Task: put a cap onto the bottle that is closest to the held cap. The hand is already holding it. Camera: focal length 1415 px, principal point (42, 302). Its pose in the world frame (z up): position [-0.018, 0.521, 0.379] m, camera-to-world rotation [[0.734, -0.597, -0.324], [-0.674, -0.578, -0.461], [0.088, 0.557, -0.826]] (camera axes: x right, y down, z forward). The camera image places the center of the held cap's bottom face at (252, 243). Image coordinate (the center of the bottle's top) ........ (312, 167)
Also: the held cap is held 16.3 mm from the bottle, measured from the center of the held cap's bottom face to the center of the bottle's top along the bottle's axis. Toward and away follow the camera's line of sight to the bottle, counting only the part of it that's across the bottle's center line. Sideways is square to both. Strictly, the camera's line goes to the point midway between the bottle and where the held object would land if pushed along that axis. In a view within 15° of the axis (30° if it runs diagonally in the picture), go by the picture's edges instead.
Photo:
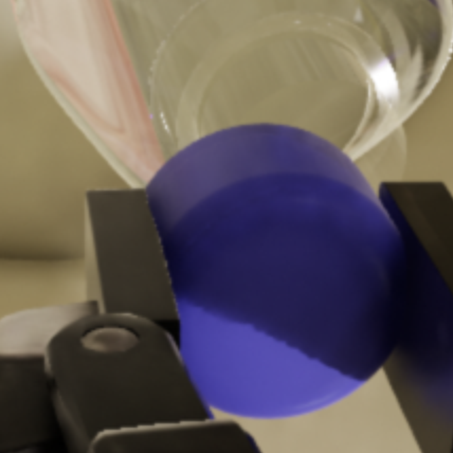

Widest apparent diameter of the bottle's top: 195 px
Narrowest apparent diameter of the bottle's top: 160 px
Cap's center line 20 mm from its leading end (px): (284, 314)
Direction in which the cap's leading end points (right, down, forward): [-0.04, -0.44, 0.90]
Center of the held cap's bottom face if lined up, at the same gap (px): (344, 229)
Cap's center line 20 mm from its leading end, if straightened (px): (290, 336)
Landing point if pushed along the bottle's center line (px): (226, 179)
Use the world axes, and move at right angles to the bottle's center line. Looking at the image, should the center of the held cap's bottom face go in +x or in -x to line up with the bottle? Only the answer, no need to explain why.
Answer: +x
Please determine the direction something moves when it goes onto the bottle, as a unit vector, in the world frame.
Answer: [0.00, 0.00, -1.00]
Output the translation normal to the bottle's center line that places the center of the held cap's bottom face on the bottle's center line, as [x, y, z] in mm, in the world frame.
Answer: [9.3, -6.8, 0.0]
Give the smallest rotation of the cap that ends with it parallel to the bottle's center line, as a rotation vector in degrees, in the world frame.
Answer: [8, -4, 0]
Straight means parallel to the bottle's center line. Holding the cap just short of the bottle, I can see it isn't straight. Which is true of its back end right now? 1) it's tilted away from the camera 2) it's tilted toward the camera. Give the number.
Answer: 2
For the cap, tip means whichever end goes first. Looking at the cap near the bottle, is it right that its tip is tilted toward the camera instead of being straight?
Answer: No
